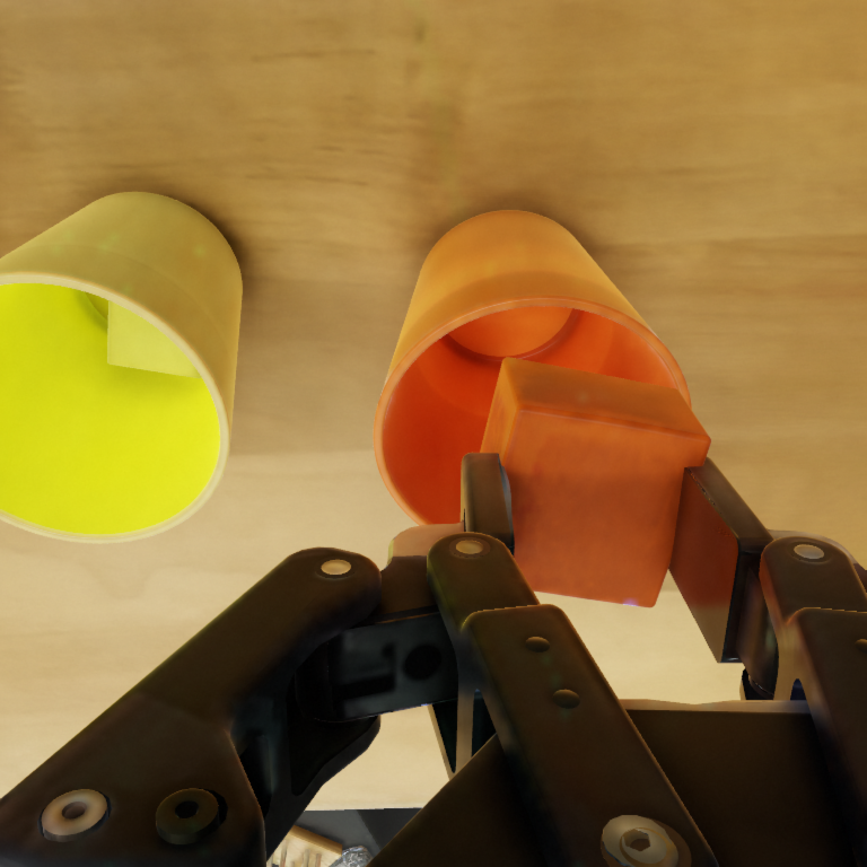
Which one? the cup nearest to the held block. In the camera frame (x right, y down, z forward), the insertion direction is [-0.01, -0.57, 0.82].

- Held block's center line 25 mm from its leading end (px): (588, 505)
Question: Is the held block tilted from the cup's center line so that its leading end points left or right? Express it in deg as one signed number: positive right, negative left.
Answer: -2
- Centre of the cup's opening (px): (532, 440)
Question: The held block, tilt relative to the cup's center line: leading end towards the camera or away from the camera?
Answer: Away
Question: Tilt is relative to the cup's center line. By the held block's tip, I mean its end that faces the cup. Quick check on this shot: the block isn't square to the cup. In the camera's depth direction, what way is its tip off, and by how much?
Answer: Away from the camera, 12°
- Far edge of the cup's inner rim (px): (555, 549)
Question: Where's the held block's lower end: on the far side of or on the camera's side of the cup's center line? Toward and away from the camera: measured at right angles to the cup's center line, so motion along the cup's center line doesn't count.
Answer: Camera's side
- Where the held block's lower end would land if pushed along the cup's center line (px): (555, 391)
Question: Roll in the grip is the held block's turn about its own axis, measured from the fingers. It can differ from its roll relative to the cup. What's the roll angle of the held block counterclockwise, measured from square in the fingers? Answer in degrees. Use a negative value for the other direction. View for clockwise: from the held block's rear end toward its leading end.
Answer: -10
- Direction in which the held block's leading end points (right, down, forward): [0.00, -0.38, 0.93]
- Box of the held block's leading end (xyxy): [464, 353, 680, 541]
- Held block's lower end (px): (569, 451)
